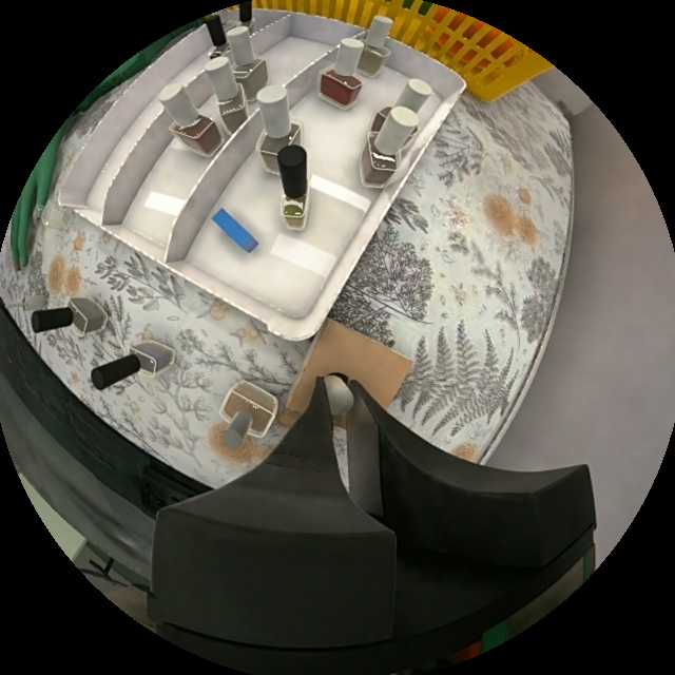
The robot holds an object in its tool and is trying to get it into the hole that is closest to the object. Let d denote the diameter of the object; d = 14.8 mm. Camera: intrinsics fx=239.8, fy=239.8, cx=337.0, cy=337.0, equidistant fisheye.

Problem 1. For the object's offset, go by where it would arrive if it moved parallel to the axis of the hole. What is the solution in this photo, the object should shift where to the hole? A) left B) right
B
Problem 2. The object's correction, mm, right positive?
2.1 mm
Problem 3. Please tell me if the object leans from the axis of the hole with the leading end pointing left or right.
Left
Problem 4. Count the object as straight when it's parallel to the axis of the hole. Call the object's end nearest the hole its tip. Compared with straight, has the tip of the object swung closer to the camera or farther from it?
farther
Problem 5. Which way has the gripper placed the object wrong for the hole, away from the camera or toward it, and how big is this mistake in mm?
Toward the camera, 1.6 mm.
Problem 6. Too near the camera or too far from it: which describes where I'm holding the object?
Too near the camera.
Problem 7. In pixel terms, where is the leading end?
(331, 387)
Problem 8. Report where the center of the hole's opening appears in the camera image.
(335, 388)
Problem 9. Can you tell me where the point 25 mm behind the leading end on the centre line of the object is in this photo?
(337, 399)
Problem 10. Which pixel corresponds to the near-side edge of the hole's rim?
(331, 373)
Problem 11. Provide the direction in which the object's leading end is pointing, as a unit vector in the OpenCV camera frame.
[-0.13, -0.02, 0.99]
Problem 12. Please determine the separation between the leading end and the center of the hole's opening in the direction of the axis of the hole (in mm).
1.3 mm
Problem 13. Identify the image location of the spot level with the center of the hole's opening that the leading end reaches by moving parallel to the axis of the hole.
(331, 387)
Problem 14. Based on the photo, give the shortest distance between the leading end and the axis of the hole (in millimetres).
2.7 mm
